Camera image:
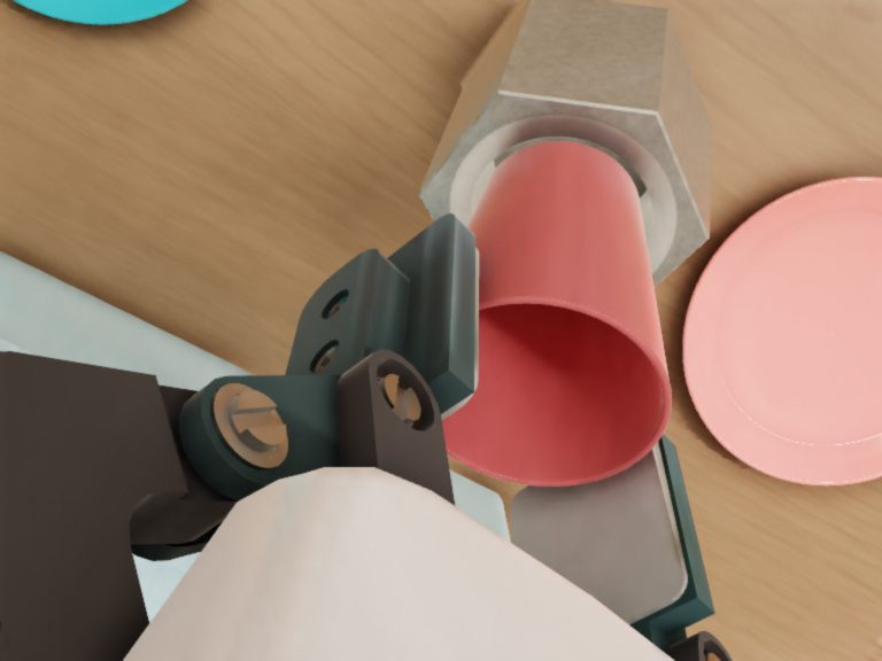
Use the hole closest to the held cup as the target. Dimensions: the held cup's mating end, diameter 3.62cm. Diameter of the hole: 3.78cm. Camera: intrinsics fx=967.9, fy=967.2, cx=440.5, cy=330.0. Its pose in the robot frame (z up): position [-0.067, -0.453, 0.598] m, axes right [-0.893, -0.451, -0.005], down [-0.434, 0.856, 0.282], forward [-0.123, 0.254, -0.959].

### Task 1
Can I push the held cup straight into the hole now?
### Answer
No. Tilt the held cup's tail end 3° left, pivoting on its leading end. Shift the held cup 7 mm to the far side. Then push it straight in.
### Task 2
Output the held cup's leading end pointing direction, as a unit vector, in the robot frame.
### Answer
[0.05, -0.45, -0.89]
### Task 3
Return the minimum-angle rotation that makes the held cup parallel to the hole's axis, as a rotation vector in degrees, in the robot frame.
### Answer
[-1, 2, -1]
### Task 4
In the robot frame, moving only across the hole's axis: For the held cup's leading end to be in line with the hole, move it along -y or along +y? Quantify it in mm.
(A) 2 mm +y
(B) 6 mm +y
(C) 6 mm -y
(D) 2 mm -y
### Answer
B
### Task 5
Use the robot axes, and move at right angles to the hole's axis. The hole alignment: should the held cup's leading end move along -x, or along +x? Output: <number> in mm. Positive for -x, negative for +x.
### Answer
3
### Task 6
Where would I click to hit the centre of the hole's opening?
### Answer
(560, 217)
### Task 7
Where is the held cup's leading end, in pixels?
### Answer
(560, 209)
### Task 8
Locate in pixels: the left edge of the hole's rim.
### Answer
(471, 199)
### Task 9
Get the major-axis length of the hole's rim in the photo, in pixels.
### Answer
183
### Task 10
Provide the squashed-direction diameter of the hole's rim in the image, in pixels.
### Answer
152
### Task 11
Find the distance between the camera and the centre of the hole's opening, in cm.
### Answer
20.4 cm
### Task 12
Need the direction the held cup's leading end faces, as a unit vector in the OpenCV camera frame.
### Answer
[0.16, -0.66, 0.74]
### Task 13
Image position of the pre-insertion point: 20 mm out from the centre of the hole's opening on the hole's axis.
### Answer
(548, 275)
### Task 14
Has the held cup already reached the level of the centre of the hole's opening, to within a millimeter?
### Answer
no
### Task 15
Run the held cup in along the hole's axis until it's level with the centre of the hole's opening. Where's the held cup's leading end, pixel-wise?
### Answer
(564, 188)
